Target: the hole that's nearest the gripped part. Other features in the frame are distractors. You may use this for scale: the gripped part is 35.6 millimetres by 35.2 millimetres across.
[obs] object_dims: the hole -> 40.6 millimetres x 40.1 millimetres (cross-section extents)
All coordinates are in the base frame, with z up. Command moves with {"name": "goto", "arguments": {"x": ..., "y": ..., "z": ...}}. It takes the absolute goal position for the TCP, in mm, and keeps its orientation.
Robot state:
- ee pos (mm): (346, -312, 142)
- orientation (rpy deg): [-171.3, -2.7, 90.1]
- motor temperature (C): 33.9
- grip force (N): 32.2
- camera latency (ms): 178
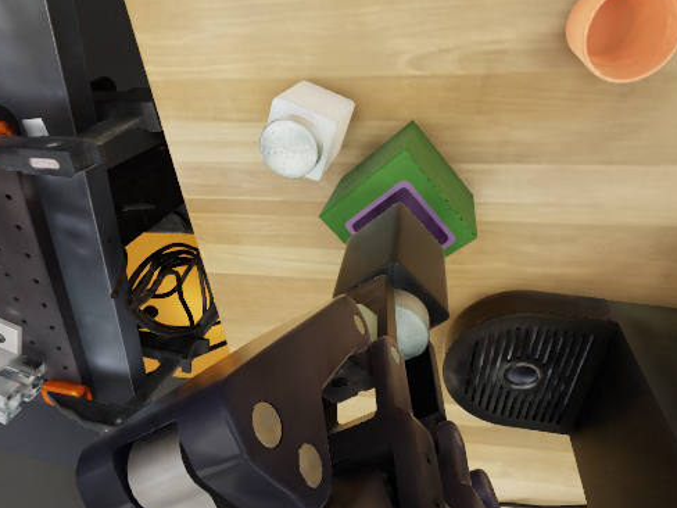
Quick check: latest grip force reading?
32.2 N

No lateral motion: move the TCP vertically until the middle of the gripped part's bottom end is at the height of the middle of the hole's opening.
{"name": "goto", "arguments": {"x": 346, "y": -312, "z": 114}}

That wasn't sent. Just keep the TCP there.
{"name": "goto", "arguments": {"x": 346, "y": -312, "z": 142}}
